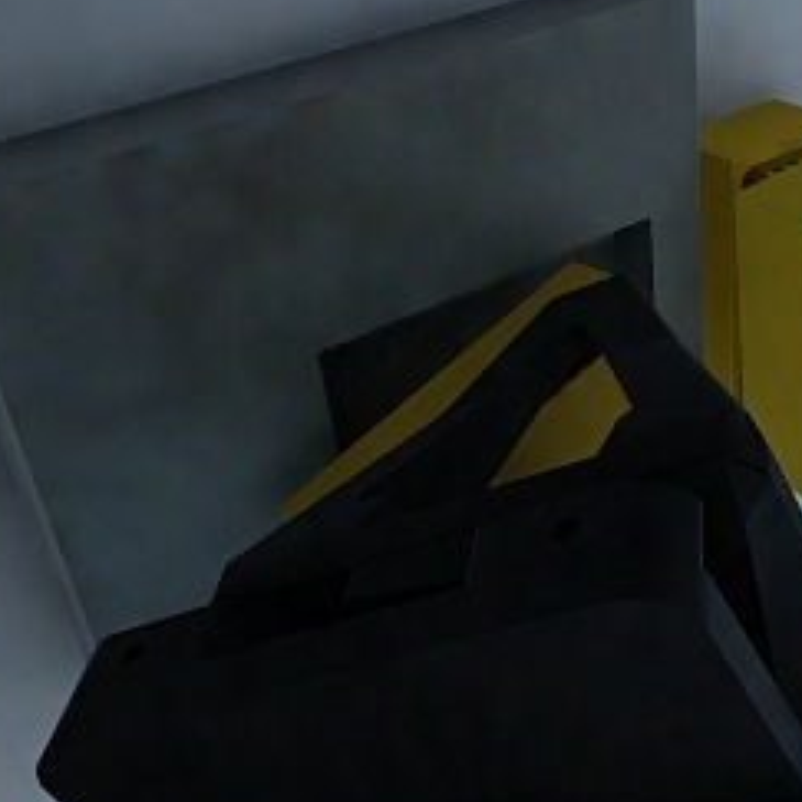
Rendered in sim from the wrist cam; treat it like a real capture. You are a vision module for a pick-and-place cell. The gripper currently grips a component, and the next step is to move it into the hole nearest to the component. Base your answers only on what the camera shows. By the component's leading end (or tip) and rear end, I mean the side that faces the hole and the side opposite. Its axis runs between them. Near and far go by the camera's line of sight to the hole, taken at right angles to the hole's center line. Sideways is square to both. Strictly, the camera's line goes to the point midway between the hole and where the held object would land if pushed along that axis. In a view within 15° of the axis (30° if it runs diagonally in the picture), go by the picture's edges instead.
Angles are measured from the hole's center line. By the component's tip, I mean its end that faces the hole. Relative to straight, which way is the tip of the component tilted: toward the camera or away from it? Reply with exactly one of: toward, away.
away

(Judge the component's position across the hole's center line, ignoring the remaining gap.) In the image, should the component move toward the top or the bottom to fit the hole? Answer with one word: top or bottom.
top

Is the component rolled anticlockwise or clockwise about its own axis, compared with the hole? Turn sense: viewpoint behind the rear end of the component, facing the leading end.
Anticlockwise

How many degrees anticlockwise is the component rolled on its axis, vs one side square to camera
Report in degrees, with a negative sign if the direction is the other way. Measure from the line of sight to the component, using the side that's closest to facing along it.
-17

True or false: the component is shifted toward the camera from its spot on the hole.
True

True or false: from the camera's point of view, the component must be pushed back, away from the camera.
True

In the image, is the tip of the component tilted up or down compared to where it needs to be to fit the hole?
down

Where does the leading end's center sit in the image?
[478, 445]

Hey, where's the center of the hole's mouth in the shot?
[509, 371]

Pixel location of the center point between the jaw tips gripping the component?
[636, 368]

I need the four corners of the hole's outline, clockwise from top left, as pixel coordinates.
[317, 353], [651, 216], [658, 385], [356, 538]

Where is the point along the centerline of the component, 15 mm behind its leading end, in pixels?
[521, 475]

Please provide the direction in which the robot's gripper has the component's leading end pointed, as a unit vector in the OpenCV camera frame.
[-0.53, -0.26, 0.81]

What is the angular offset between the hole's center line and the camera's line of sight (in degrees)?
44°

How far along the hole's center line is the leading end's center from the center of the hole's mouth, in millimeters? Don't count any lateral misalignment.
6.6 mm

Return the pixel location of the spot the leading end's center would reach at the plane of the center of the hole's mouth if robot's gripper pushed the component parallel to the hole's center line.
[456, 430]
